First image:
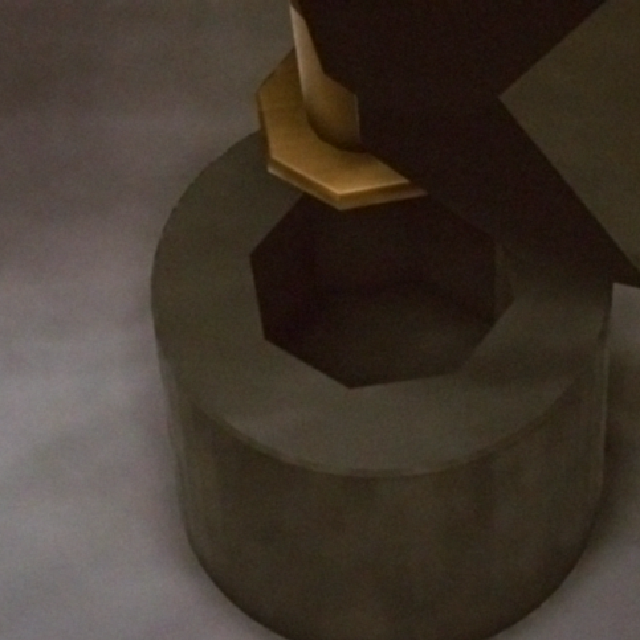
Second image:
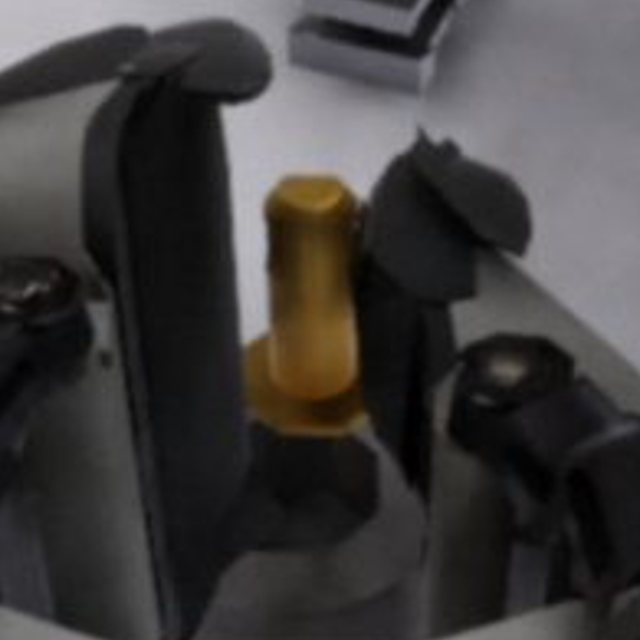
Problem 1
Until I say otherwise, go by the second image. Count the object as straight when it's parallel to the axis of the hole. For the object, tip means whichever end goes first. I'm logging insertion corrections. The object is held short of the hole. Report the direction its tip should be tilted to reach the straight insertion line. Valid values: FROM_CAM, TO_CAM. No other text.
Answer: FROM_CAM
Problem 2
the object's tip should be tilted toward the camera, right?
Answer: no
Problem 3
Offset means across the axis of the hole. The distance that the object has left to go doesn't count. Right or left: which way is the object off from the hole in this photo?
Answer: It's off to the right.
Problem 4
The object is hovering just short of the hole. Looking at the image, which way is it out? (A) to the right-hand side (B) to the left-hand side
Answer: A
